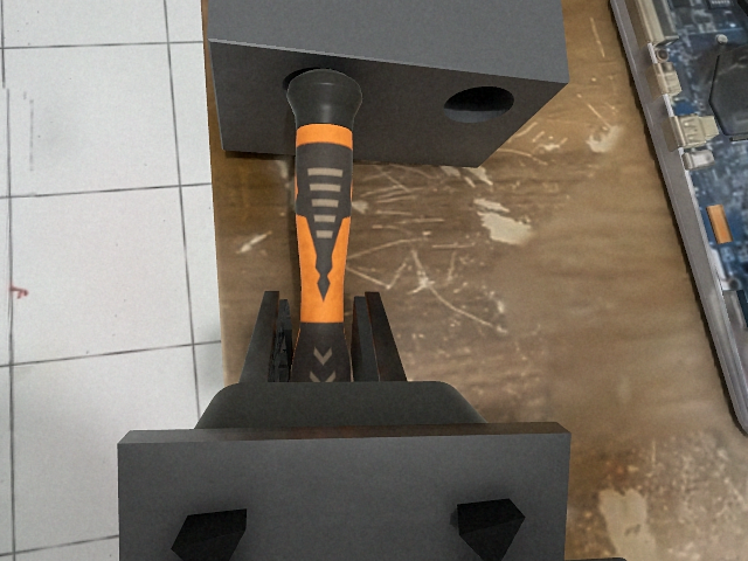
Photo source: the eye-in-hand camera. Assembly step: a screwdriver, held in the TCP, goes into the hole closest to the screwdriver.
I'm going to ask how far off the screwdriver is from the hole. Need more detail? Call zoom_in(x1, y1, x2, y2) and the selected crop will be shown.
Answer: zoom_in(130, 0, 590, 460)
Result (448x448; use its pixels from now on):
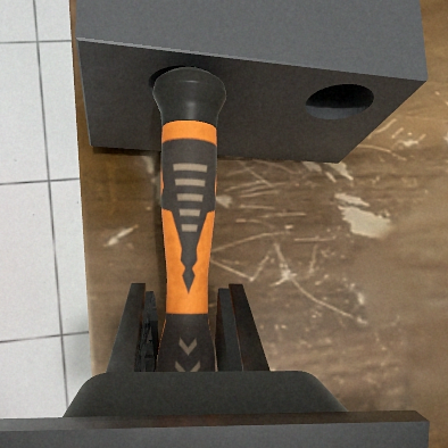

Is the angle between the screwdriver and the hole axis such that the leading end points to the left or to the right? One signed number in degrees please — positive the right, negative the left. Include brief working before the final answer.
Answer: Leading end at [190, 72]
50 mm back along its center line: [187, 249]
If it were straight, that would be at [192, 245]
The difference has a component of 4.4 px to the left
At about 3.72 px/mm, that's 4.4 / 3.72 = 1.2 mm
Its back end leans asin(1.2 / 50) = 1° that way, so its leading end points to the right
So: 1

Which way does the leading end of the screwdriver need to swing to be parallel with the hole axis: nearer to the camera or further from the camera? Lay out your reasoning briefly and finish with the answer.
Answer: If it were straight, the screwdriver would be seen about 57° from end-on
It's seen about 66° from end-on
Its back end leans 66 - 57 = 9° further from the camera, so its leading end points nearer to the camera
So: further

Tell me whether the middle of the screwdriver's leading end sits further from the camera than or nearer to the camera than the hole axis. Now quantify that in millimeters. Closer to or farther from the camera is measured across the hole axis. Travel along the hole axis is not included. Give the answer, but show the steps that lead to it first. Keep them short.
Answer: Leading end at [190, 72], hole at [184, 87]
Gap along the axis ≈ 0.8 mm
Pushed straight in, it lands at [190, 69]
Its miss has a component of 17.8 px nearer to the camera
Scale that way ≈ 1.96 px/mm
Offset = 17.8 / 1.96 = 9.1 mm
So: 9.1 mm nearer
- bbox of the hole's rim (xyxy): [147, 65, 220, 105]
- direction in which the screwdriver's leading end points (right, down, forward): [0.01, -1.00, 0.03]
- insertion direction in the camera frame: [-0.03, -0.98, 0.18]
